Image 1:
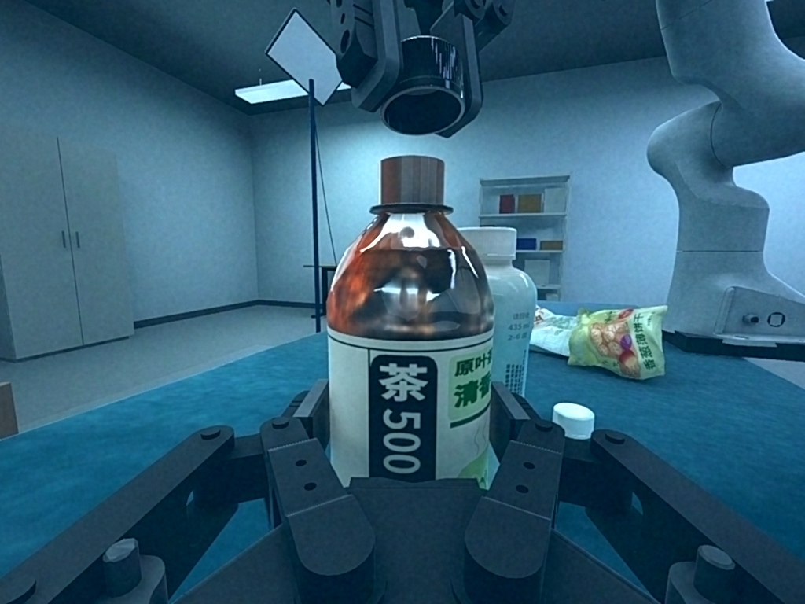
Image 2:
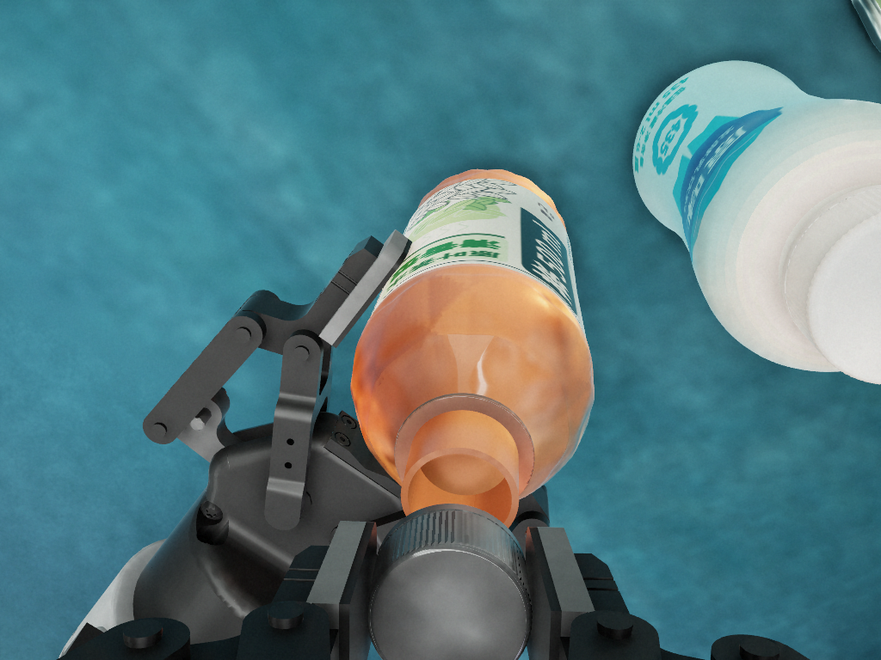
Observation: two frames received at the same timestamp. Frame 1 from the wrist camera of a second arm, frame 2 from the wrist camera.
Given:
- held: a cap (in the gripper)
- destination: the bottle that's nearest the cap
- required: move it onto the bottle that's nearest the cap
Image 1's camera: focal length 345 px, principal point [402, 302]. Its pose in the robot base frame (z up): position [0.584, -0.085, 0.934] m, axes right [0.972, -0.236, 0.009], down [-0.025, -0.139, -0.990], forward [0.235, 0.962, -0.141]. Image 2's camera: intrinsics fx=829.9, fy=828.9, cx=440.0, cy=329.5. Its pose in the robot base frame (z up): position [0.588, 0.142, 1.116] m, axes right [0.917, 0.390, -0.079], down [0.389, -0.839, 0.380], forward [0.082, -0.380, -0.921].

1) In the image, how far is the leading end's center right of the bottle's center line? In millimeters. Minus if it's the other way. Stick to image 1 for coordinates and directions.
3.7
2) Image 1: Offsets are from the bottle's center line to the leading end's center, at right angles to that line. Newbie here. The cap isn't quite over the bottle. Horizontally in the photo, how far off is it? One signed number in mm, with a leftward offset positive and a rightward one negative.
-3.7 mm
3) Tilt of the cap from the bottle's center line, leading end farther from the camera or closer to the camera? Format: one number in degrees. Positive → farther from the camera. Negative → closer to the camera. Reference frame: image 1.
-10
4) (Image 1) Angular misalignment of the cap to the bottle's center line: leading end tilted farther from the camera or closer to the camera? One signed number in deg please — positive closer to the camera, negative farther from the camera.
10
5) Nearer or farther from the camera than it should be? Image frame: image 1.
nearer
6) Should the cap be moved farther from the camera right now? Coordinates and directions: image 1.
Yes
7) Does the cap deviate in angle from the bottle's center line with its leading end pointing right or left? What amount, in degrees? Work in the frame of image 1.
4 degrees right
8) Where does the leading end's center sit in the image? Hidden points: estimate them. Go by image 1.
[422, 114]
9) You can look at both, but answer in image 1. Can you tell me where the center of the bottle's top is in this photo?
[411, 164]
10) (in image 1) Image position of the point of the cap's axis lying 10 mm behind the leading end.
[420, 86]
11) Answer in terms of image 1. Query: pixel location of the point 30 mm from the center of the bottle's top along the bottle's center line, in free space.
[412, 78]
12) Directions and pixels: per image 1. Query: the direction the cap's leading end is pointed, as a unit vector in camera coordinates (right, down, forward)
[0.06, 1.00, -0.04]
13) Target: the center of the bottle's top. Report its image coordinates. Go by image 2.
[459, 499]
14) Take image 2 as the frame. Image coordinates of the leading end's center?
[450, 573]
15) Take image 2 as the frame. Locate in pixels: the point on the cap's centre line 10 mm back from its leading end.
[449, 600]
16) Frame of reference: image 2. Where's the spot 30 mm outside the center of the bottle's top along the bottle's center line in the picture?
[449, 594]
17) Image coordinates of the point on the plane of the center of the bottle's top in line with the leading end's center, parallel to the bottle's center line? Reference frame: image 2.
[455, 526]
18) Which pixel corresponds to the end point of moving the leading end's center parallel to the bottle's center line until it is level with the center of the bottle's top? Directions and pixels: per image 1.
[421, 160]
